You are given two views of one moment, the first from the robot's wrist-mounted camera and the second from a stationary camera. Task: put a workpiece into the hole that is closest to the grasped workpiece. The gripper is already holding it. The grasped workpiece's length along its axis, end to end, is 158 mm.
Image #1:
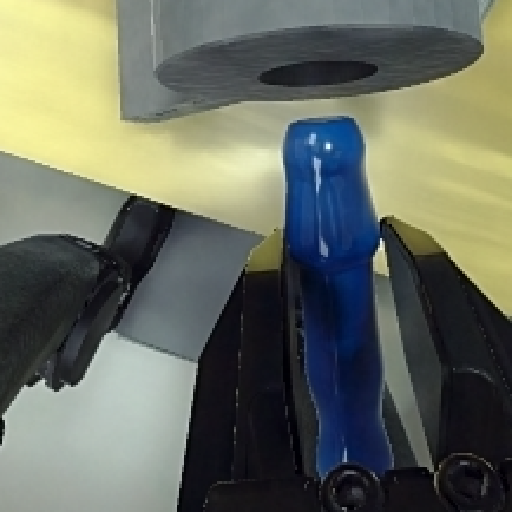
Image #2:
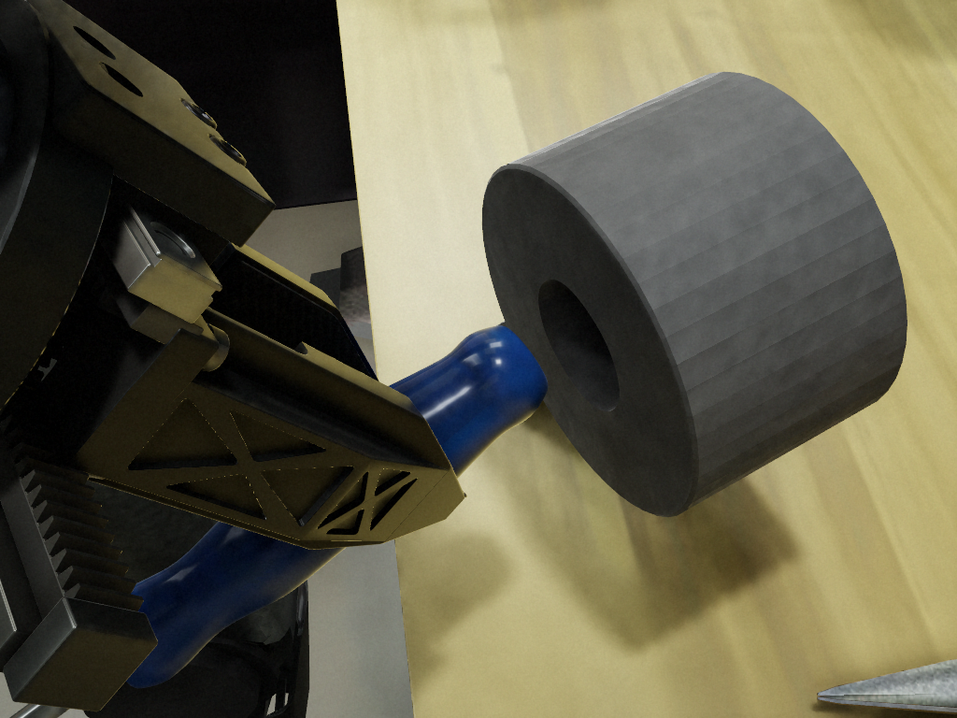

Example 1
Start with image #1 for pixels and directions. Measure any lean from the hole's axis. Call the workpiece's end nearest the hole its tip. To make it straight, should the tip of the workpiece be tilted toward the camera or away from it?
The tip should be tilted 12° away from the camera.

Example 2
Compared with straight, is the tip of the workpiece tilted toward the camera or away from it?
The tip is tilted 12° toward the camera.

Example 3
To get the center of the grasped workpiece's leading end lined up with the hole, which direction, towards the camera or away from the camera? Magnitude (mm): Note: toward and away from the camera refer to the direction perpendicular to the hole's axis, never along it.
Away, 3.9 mm

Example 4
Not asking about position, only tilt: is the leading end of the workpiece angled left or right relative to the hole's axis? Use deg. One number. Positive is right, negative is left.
-1
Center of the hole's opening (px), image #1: (317, 74)
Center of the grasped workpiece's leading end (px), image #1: (320, 119)
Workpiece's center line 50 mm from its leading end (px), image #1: (340, 331)
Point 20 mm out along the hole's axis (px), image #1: (323, 161)
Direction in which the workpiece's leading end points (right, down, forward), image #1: [-0.10, -0.99, -0.14]
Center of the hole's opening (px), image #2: (577, 346)
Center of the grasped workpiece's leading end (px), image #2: (526, 355)
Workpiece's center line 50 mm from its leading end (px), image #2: (303, 519)
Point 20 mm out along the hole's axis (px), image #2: (486, 392)
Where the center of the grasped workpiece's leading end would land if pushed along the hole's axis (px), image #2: (575, 331)
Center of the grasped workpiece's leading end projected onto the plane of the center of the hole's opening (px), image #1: (317, 71)

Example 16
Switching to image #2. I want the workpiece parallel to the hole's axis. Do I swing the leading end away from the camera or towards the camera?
Away

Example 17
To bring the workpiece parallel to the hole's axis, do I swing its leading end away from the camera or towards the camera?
Away

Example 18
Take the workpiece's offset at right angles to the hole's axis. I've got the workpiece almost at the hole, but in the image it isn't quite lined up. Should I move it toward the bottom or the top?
bottom

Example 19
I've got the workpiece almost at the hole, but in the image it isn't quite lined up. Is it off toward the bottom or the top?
top
